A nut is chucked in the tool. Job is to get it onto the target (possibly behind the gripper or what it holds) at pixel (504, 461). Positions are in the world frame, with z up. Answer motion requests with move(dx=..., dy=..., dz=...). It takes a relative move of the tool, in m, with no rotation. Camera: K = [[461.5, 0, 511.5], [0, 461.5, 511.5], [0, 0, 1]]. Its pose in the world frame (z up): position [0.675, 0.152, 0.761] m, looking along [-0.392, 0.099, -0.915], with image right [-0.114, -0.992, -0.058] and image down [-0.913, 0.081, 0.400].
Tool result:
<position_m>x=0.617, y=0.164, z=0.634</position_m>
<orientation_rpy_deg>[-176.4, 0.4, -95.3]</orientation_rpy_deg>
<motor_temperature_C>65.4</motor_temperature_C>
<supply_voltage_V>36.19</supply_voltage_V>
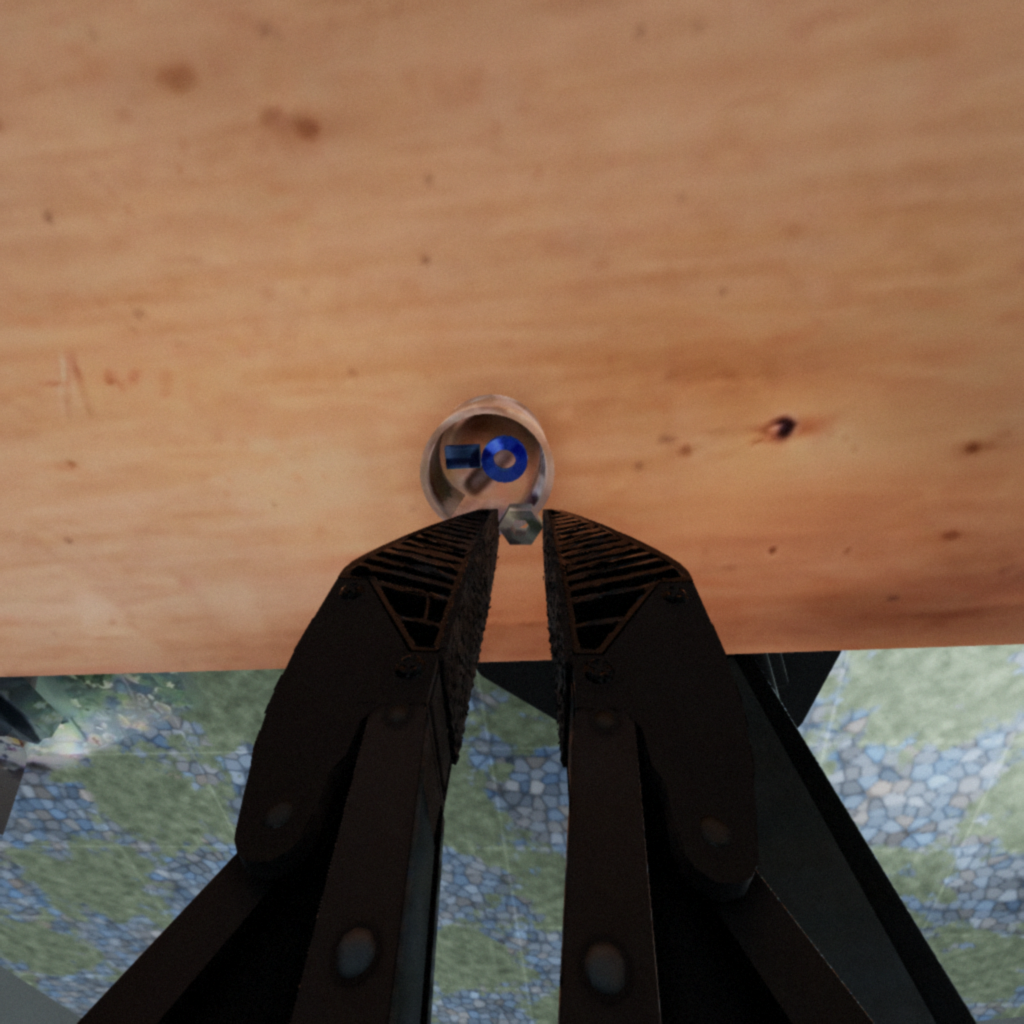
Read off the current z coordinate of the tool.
0.634 m
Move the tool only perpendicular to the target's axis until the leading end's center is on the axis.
move(dx=0.012, dy=0.006, dz=0.000)
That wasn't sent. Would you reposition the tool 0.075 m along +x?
move(dx=0.075, dy=0.000, dz=0.000)
